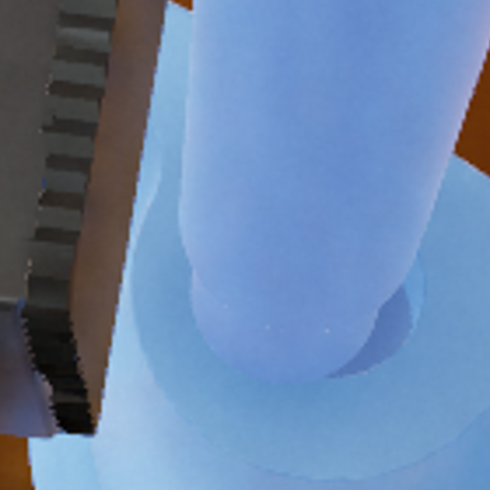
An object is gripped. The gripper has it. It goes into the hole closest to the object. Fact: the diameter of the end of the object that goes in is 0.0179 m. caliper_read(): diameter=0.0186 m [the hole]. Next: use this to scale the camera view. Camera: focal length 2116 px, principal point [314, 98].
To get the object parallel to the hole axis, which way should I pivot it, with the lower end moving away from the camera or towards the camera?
away
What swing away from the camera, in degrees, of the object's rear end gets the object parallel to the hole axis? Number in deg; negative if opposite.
-3
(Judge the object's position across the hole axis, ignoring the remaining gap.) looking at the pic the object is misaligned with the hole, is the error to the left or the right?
to the left
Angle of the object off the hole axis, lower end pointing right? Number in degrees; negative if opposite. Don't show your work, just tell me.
-1
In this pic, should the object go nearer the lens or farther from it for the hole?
Farther
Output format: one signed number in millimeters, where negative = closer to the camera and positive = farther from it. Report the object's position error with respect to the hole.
-3.5
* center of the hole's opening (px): [329, 283]
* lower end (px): [284, 297]
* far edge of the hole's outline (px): [346, 195]
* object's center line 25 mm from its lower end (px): [304, 196]
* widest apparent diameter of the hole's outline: 191 px
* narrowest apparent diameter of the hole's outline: 181 px
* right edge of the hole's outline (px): [423, 301]
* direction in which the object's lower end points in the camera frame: [-0.08, 0.43, 0.90]
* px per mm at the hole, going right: 10.2
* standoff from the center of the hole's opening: 3.6 mm
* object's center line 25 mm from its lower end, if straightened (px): [297, 211]
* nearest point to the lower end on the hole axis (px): [332, 272]
